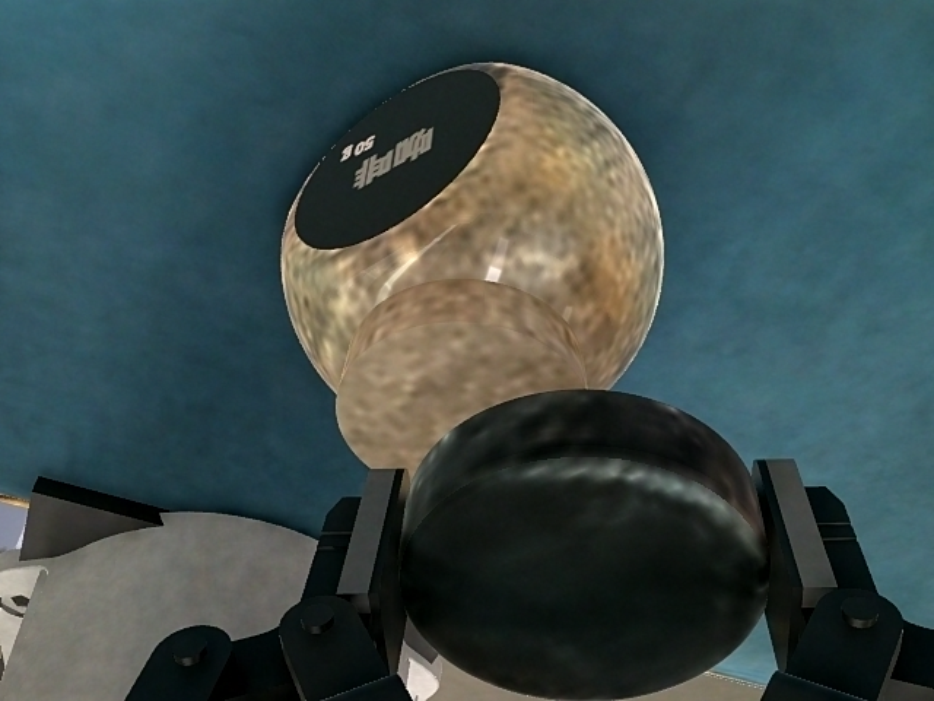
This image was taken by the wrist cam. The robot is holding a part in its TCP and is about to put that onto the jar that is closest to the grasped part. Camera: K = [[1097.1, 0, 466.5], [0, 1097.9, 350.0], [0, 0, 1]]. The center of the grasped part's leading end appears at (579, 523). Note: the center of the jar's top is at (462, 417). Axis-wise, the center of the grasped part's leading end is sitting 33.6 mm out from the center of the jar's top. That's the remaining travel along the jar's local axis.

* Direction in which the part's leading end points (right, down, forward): [0.06, -0.60, 0.79]
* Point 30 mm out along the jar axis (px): (456, 530)
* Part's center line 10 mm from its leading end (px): (581, 565)
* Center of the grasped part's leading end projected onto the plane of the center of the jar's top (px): (573, 394)
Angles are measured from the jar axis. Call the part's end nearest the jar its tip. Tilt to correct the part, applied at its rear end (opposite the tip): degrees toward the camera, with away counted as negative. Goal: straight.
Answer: -6°
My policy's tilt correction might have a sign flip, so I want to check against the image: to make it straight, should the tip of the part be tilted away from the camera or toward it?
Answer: The tip should be tilted toward the camera.
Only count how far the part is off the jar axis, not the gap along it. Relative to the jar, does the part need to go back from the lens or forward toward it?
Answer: Back from the lens, 7.2 mm.
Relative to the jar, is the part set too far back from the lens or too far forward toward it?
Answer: Too far forward toward the lens, 7.2 mm.
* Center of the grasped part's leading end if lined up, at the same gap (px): (455, 545)
